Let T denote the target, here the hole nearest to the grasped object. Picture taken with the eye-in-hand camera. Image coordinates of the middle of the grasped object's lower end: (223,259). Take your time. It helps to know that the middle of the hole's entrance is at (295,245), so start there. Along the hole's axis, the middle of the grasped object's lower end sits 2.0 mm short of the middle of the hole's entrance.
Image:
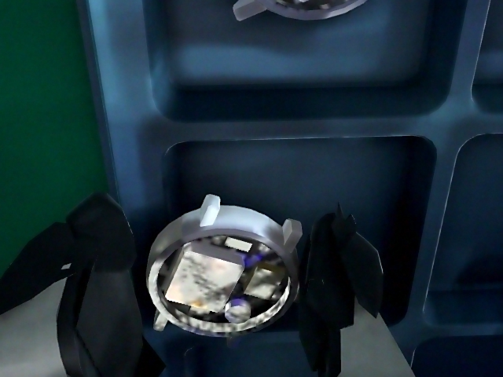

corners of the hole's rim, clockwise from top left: (159,142), (439,135), (402,326), (180,334)
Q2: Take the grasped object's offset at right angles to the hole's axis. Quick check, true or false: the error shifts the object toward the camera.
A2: False
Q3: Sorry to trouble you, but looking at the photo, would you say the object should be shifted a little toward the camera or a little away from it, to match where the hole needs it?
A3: toward
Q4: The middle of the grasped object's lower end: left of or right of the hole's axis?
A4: left
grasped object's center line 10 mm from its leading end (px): (223,287)
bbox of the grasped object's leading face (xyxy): [151, 201, 295, 309]
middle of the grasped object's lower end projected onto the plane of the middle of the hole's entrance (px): (223,254)
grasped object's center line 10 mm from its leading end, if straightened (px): (223,287)
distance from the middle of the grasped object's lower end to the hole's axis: 18 mm
